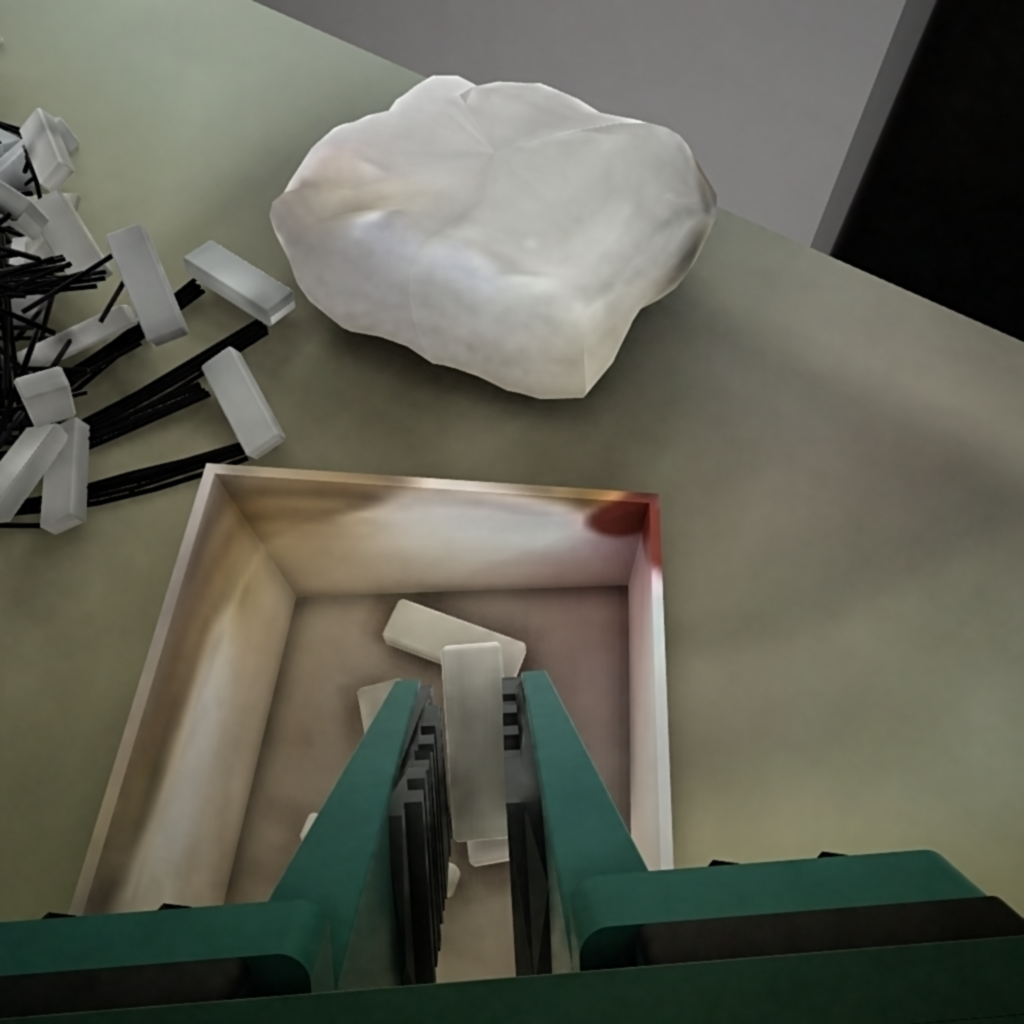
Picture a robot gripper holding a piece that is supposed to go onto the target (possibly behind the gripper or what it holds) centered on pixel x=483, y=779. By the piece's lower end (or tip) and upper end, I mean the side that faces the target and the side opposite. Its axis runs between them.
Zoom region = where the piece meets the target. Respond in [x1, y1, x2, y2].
[360, 600, 730, 970]
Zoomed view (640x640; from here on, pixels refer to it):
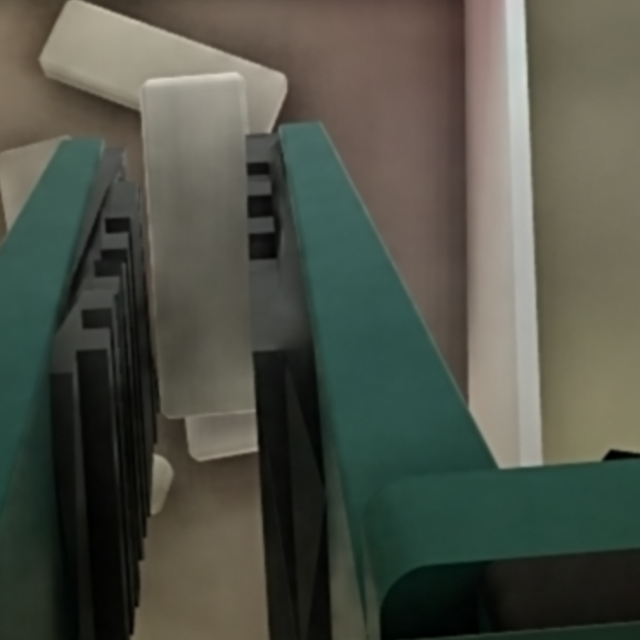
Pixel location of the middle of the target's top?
[214, 310]
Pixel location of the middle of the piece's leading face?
[204, 236]
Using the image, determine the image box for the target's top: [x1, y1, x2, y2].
[155, 174, 278, 459]
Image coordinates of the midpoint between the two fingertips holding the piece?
[199, 259]
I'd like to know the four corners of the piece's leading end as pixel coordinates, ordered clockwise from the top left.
[142, 79], [243, 71], [268, 396], [164, 405]
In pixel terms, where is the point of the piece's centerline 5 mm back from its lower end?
[203, 244]
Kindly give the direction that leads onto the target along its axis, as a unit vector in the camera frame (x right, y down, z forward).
[0.02, 0.48, 0.88]
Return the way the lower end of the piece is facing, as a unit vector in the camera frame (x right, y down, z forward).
[-0.01, 0.12, 0.99]
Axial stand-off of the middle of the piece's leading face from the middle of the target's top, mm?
Unclear when looking along the axis: about 21 to 40 mm. A side view would help.
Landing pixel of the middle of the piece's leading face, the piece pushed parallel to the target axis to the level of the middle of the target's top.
[221, 302]
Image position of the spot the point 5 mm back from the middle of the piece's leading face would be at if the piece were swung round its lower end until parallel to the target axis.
[201, 224]
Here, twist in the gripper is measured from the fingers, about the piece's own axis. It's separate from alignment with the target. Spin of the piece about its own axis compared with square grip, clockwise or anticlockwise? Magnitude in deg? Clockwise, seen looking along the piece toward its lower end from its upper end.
1° anticlockwise
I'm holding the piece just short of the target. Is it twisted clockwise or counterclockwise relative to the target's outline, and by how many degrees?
Clockwise, 5 degrees.
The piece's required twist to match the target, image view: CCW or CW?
CCW
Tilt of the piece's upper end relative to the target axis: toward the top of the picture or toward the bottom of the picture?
Down
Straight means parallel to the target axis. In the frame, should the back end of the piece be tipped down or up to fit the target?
up
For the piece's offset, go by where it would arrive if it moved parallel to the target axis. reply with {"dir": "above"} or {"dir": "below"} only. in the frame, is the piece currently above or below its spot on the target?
{"dir": "above"}
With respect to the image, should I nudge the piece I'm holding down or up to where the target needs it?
down
